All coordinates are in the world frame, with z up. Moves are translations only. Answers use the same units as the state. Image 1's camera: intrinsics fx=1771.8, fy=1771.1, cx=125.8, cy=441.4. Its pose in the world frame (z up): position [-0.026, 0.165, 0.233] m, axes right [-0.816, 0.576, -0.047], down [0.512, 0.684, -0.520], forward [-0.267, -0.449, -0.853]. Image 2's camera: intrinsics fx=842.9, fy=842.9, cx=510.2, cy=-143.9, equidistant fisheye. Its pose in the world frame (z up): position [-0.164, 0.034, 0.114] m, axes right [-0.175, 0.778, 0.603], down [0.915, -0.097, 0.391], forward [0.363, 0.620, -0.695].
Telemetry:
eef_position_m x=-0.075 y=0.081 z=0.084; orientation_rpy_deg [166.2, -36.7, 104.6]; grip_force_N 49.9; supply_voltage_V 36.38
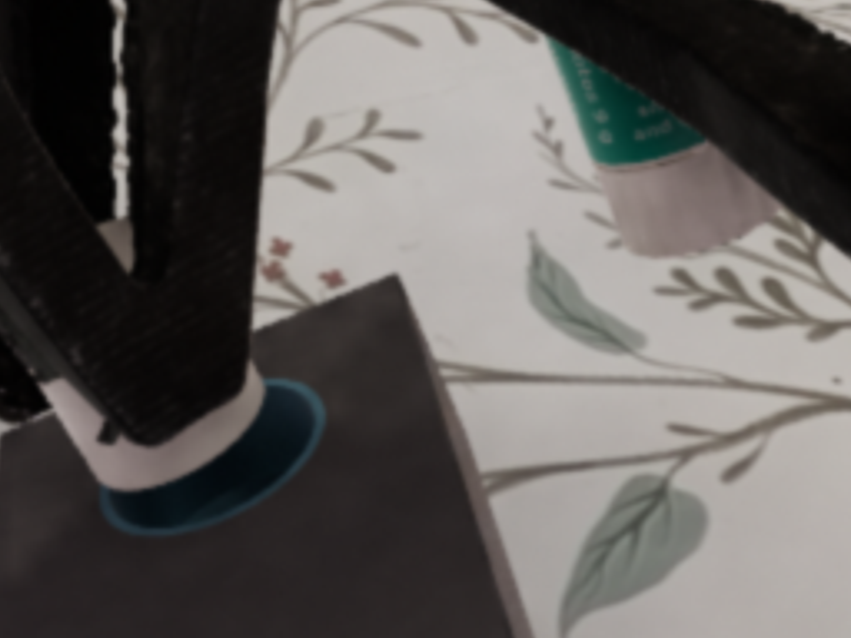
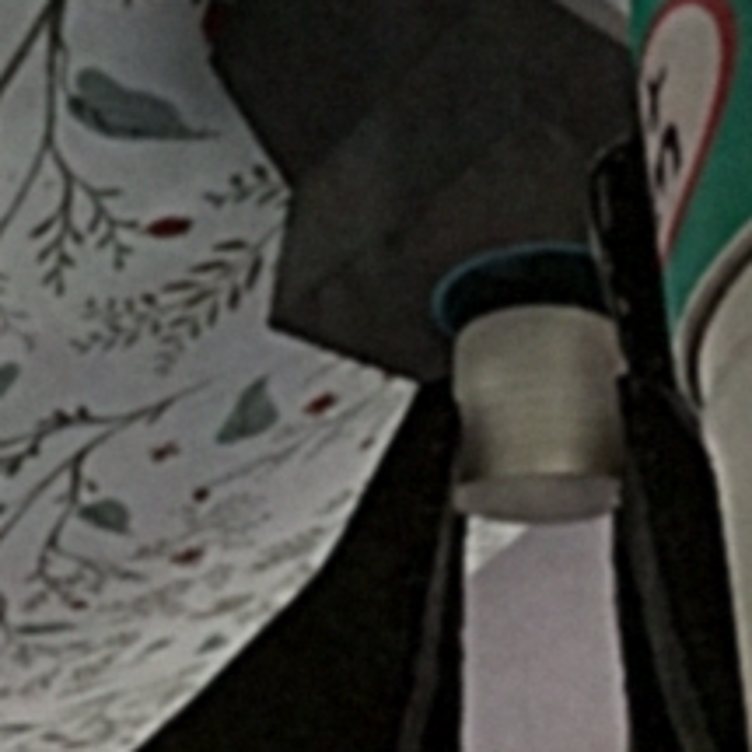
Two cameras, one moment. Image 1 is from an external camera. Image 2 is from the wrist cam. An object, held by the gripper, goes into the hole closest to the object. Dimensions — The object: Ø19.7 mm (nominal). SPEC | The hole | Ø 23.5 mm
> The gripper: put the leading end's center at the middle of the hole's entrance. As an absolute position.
x=-0.077 y=0.083 z=0.080

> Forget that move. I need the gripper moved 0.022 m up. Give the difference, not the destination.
x=0.000 y=0.000 z=0.022
